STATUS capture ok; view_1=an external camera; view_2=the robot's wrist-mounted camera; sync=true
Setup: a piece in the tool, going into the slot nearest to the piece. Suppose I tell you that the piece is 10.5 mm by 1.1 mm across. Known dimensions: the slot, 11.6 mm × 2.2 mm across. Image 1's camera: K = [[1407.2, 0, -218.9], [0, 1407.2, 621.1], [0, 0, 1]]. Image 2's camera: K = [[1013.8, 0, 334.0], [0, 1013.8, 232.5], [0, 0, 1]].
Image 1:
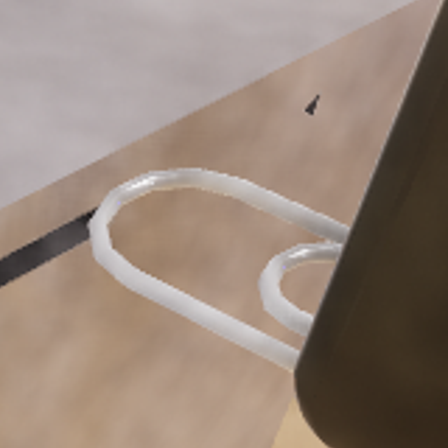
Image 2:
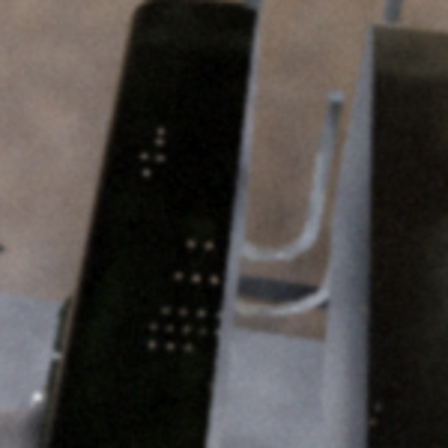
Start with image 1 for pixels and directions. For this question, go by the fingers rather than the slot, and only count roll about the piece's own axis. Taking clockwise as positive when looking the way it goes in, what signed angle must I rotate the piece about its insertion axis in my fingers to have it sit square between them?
8°
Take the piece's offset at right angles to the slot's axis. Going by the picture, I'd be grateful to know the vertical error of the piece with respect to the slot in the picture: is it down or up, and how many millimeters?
Up, 4 mm
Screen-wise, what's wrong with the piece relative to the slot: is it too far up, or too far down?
It's too far up on the screen.
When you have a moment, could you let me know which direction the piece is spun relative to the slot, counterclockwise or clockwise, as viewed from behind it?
Counterclockwise
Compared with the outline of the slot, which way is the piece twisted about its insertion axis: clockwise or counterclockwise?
It's twisted counterclockwise.
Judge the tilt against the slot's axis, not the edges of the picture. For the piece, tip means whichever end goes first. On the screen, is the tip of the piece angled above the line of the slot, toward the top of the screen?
No
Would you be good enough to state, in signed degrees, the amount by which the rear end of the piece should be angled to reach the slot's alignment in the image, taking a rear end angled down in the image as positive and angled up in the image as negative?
+2°
